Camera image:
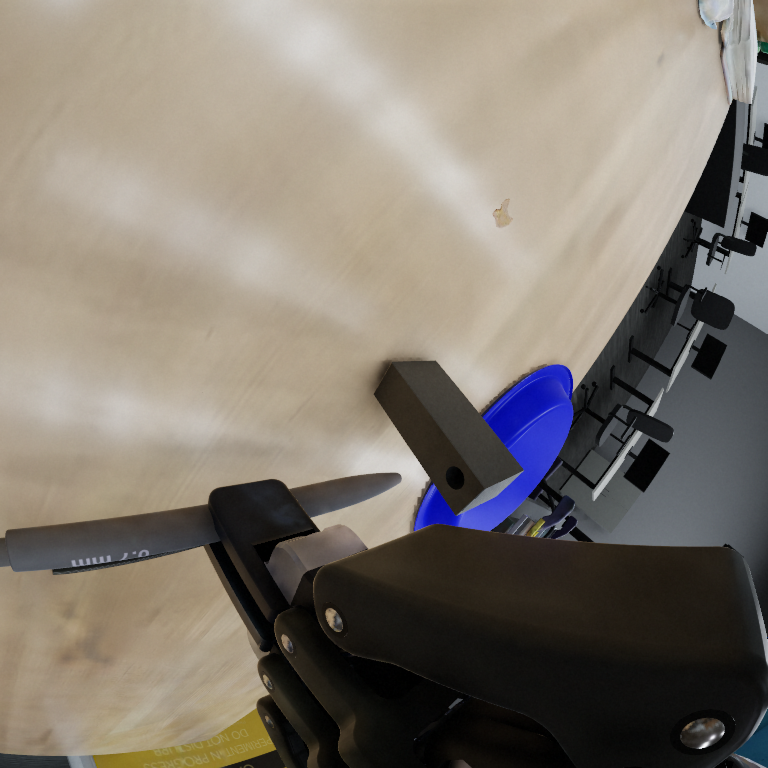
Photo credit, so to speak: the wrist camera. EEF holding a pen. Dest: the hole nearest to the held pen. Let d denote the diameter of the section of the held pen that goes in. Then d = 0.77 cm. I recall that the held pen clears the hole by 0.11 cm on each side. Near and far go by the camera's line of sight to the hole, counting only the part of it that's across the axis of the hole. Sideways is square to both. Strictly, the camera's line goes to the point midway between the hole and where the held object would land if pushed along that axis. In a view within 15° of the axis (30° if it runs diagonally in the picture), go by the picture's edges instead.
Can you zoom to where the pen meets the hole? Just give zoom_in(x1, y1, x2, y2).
zoom_in(290, 350, 500, 560)
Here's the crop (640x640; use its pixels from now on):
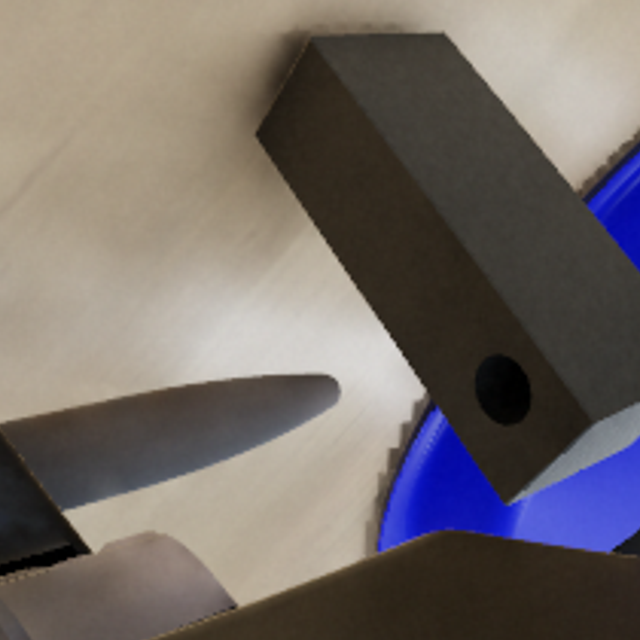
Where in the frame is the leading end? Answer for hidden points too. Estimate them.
(330, 389)
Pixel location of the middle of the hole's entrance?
(502, 390)
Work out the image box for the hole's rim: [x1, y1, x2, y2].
[474, 354, 531, 425]
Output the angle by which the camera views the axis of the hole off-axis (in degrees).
42°
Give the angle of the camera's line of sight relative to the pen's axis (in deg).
41°
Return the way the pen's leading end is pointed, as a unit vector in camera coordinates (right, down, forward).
[0.66, 0.00, 0.76]
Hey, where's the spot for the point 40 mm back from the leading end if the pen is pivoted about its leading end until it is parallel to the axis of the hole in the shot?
(52, 465)
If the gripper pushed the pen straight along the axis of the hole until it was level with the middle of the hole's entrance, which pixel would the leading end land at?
(448, 353)
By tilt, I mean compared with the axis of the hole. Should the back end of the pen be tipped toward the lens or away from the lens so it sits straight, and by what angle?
Away from the lens, 10°
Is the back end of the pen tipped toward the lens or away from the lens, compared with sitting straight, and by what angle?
Toward the lens, 10°
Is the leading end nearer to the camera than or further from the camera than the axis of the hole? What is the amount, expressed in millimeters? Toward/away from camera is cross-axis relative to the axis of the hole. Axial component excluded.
Further, 7 mm
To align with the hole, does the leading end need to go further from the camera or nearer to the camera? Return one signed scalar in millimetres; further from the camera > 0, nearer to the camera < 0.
-7
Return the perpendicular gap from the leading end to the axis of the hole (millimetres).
10 mm
